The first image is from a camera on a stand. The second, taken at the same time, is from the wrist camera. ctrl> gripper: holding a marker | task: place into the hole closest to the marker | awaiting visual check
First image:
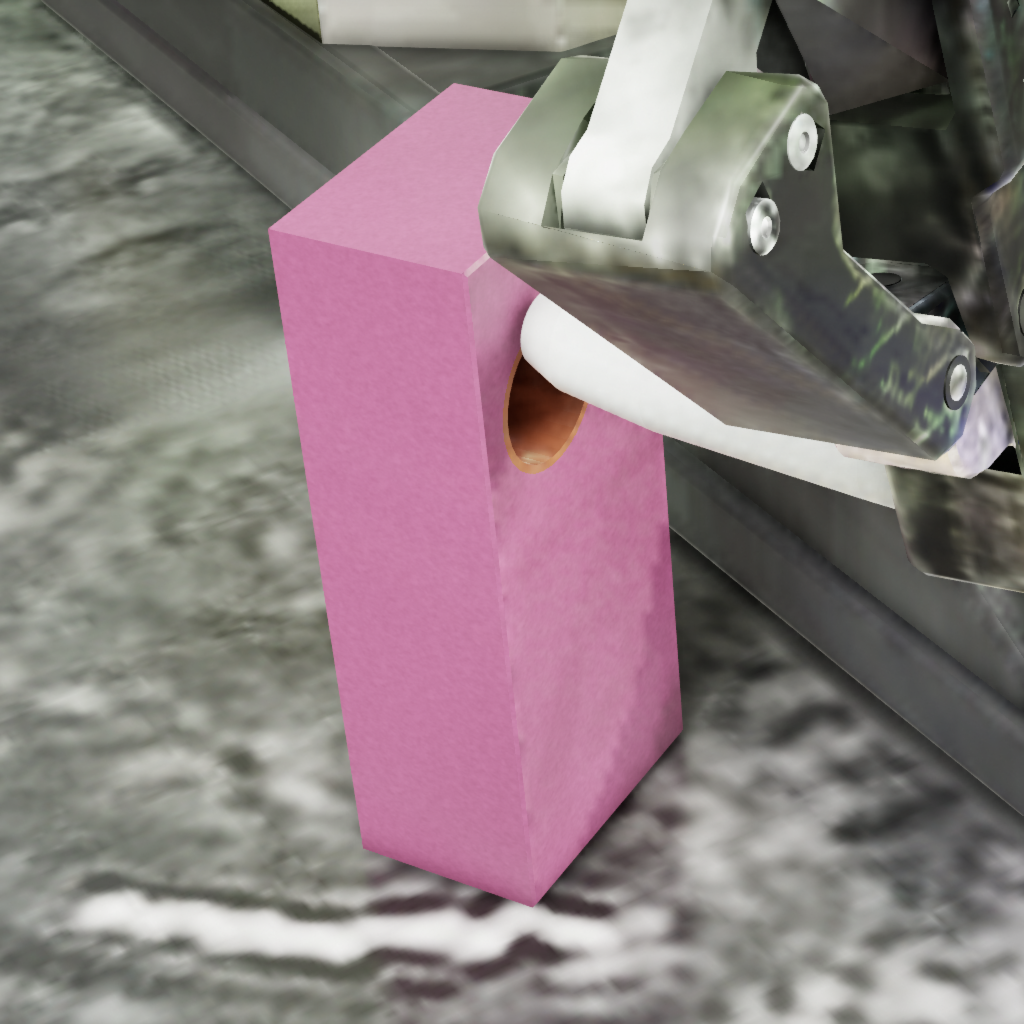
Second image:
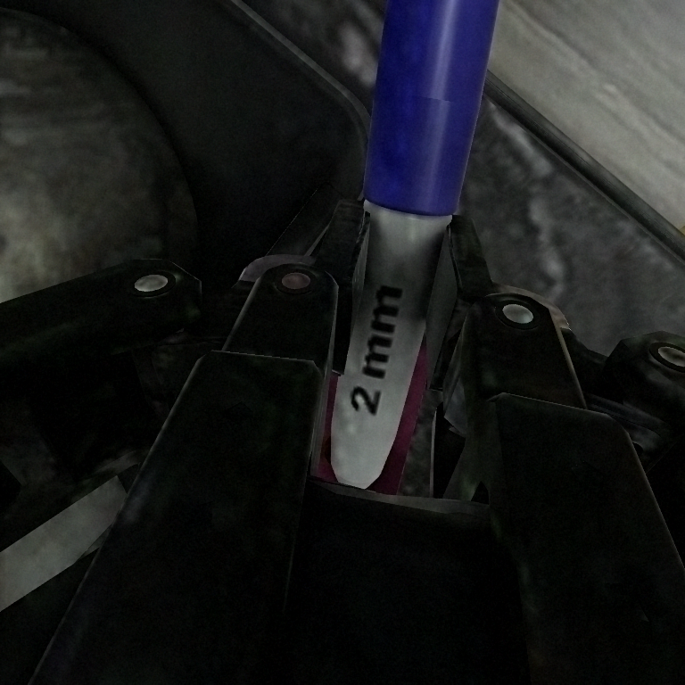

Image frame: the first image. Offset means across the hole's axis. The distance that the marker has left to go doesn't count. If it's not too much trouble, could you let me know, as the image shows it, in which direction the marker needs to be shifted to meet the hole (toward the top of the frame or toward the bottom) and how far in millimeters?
Toward the bottom of the frame, 8.2 mm
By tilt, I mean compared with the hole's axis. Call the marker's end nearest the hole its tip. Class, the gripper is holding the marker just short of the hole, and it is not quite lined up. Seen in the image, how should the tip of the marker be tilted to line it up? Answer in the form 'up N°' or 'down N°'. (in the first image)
down 2°
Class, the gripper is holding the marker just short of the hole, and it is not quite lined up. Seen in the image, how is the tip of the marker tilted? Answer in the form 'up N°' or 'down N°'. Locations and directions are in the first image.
up 2°
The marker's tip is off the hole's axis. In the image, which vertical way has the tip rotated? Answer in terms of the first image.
Up
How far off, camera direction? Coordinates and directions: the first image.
9.3 mm too close to the camera.
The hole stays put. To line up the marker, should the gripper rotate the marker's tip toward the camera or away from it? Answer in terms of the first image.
Rotate the tip 2° away from the camera.
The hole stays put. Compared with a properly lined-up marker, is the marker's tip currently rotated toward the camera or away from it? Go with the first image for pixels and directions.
The tip is rotated 2° toward the camera.
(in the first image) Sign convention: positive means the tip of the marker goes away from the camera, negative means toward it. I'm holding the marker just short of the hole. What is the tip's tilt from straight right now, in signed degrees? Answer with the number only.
-2
